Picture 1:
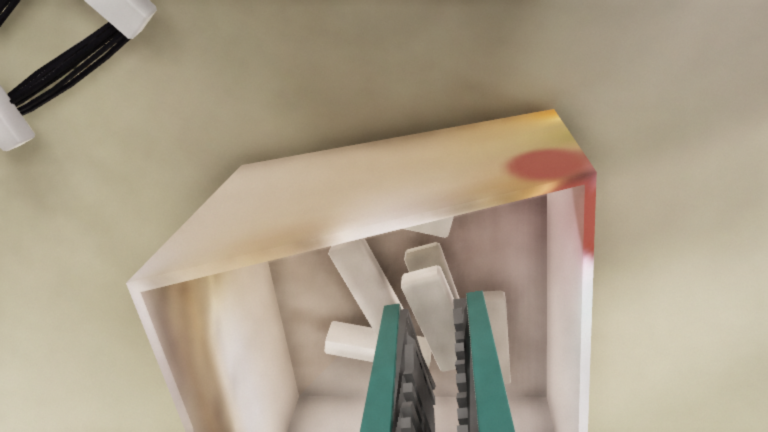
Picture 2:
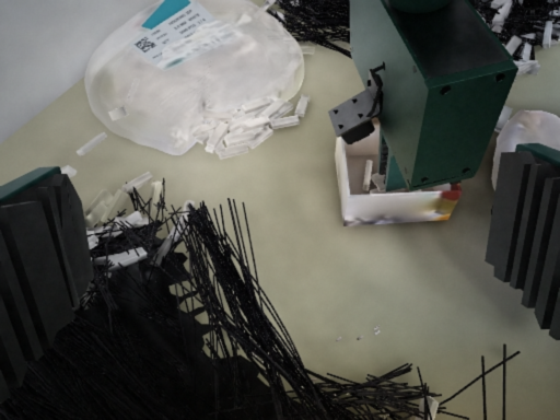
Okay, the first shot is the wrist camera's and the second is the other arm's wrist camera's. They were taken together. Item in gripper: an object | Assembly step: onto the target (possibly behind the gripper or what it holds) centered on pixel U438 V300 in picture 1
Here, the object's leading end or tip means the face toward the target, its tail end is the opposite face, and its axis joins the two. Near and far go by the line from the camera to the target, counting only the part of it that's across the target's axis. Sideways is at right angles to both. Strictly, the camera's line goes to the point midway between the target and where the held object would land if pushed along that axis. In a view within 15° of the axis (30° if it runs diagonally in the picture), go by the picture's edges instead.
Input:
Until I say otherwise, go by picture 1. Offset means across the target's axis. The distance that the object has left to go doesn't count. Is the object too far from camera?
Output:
No
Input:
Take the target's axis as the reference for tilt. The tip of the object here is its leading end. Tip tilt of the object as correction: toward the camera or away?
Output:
As correction, the tip should be tilted 5° away from the camera.
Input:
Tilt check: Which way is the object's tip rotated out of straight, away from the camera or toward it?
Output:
The tip is rotated 5° toward the camera.
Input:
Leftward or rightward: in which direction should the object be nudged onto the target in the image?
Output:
Leftward
